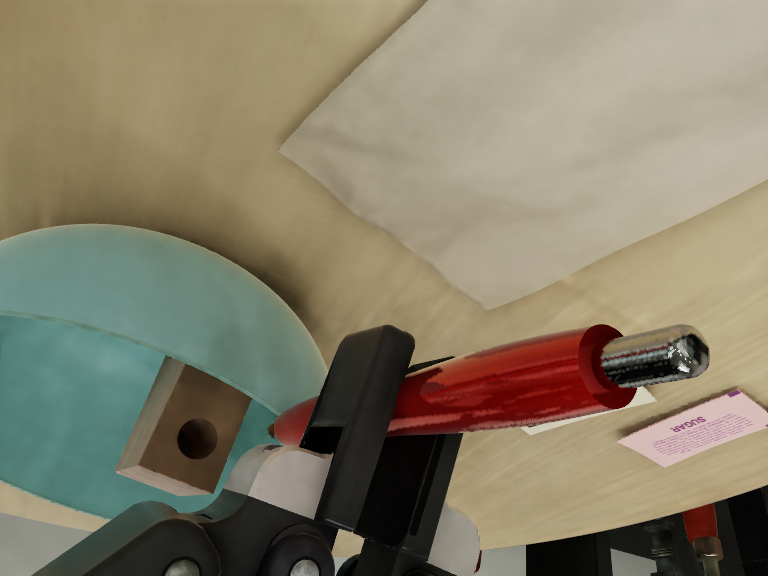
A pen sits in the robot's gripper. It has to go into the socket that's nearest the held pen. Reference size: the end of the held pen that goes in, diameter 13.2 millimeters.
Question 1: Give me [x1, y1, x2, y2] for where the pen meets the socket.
[140, 350, 320, 530]
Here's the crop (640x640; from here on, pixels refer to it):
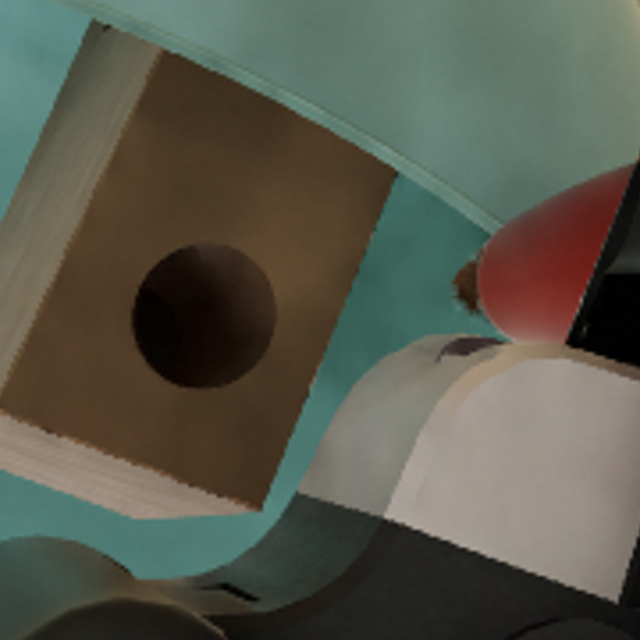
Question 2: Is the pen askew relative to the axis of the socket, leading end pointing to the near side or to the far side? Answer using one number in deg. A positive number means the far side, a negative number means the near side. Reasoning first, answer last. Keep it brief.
If it were straight, the pen would be seen about 21° from end-on
It's seen about 20° from end-on
Its rear end leans 21 - 20 = 1° to the near side, so its leading end points to the far side
Final answer: 1
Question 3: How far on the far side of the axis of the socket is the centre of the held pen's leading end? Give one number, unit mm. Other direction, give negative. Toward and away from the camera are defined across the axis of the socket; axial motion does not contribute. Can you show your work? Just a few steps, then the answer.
Leading end at [473, 291], socket at [205, 315]
Gap along the axis ≈ 57.0 mm
Pushed straight in, it lands at [275, 344]
Its miss has a component of 61.0 px to the far side
Scale that way ≈ 9.8 px/mm
Offset = 61.0 / 9.8 = 6.2 mm
Final answer: 6.2
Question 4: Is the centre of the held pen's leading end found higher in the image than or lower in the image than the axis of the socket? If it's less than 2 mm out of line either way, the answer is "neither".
Lower
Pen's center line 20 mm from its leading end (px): [564, 274]
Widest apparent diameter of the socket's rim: 149 px
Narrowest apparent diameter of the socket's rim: 141 px
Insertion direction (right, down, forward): [-0.51, 0.28, 0.81]
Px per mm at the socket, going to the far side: 9.9
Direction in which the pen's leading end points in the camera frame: [-0.49, 0.26, 0.83]
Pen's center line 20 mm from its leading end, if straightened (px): [568, 266]
